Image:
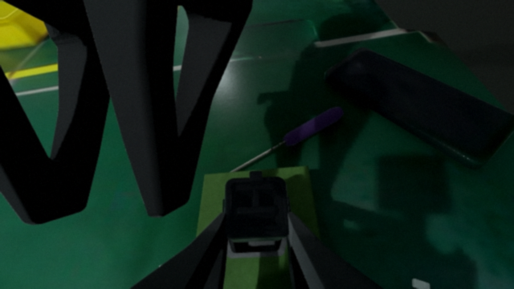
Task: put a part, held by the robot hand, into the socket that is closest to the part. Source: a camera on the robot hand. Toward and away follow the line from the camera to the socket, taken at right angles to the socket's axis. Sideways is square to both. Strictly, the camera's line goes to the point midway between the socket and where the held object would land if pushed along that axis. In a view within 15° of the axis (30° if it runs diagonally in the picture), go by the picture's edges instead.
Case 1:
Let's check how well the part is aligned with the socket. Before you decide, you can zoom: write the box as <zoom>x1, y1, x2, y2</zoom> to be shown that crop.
<zoom>210, 159, 340, 289</zoom>
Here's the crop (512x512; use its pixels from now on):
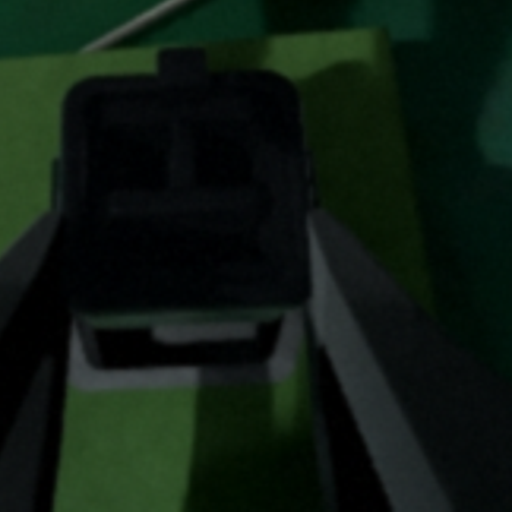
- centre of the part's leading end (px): x=181, y=227
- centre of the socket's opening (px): x=178, y=271
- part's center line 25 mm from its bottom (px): x=186, y=178
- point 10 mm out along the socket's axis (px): x=169, y=252
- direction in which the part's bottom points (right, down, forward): [-0.03, 0.50, 0.86]
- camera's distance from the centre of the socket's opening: 15.5 cm
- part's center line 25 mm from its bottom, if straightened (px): x=151, y=157
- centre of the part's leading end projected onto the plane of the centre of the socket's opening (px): x=200, y=272
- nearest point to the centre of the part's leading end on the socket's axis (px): x=155, y=225

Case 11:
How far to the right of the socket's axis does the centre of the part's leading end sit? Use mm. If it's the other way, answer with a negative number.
3.1

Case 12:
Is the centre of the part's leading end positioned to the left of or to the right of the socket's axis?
right

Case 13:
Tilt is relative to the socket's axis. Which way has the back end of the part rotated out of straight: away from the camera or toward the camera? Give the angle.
Toward the camera, 9.5°

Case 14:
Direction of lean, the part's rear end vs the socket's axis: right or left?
right

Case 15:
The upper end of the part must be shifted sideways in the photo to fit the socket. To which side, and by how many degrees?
Left, 6.1°

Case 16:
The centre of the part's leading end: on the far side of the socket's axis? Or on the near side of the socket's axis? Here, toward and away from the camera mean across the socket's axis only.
near side

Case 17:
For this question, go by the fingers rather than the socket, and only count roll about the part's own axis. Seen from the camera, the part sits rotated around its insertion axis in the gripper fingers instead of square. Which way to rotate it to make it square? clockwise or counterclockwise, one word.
clockwise

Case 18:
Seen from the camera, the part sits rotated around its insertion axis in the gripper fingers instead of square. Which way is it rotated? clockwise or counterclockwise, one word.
counterclockwise
